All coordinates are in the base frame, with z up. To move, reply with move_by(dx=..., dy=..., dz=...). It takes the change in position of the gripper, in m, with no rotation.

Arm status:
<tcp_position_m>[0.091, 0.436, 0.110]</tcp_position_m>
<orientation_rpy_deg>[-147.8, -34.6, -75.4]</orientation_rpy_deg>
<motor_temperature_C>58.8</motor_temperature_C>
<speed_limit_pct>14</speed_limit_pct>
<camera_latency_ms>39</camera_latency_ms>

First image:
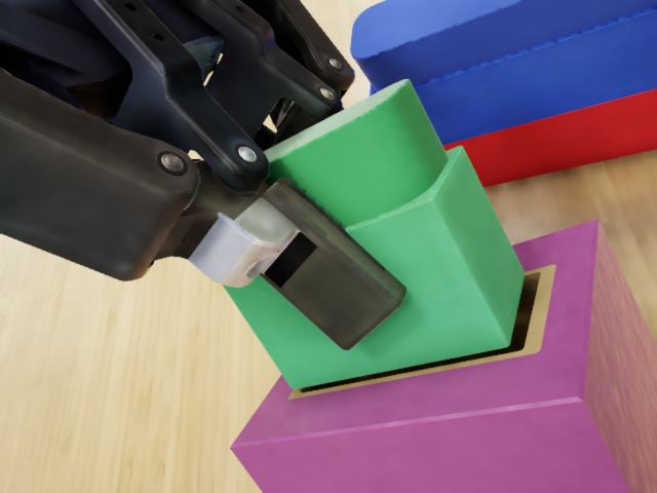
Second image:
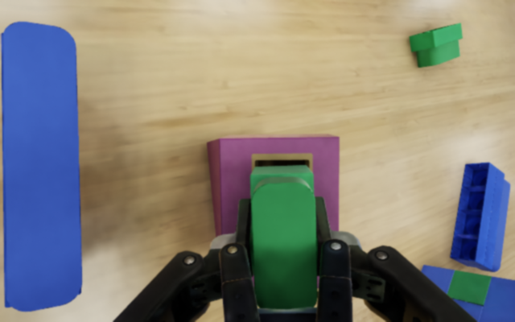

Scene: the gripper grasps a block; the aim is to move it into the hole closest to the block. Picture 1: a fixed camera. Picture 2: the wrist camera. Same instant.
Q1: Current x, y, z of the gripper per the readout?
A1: [0.091, 0.436, 0.110]
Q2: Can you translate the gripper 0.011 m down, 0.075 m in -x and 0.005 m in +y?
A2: move_by(dx=-0.075, dy=0.005, dz=-0.011)
